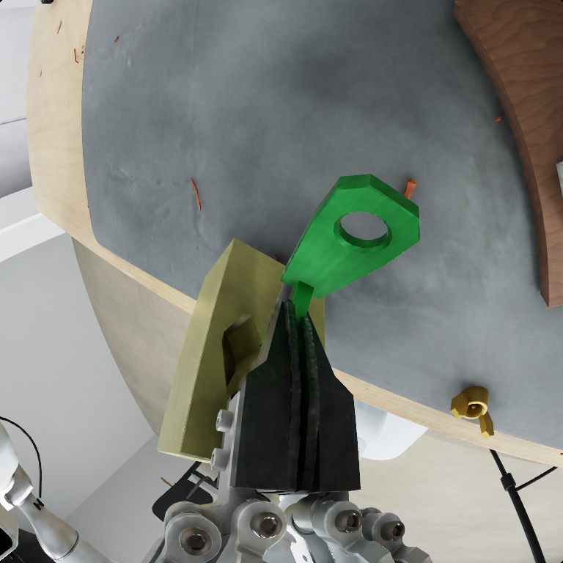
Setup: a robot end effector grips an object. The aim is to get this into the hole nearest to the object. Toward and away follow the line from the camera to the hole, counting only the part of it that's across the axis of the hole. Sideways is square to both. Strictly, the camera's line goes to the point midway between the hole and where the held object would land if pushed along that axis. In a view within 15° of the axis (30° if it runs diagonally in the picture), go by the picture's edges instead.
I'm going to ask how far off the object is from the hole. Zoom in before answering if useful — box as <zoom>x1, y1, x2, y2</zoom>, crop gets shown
<zoom>170, 110, 520, 460</zoom>
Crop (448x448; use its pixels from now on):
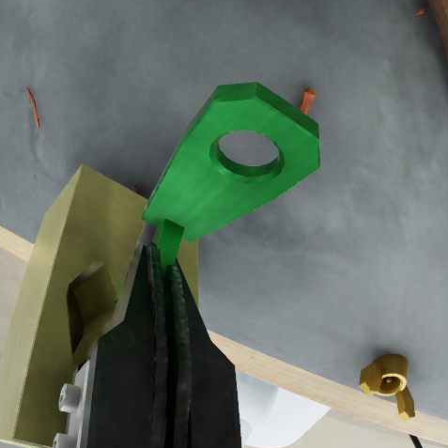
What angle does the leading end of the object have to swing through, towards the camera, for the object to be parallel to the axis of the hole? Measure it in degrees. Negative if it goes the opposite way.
19.4
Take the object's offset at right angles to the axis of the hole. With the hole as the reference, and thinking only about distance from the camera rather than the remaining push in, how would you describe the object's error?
Further from the camera than the target
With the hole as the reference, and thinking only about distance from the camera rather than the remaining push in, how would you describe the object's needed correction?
Closer to the camera
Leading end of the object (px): (140, 255)
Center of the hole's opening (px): (92, 310)
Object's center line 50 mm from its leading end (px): (221, 184)
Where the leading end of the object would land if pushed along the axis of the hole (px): (123, 269)
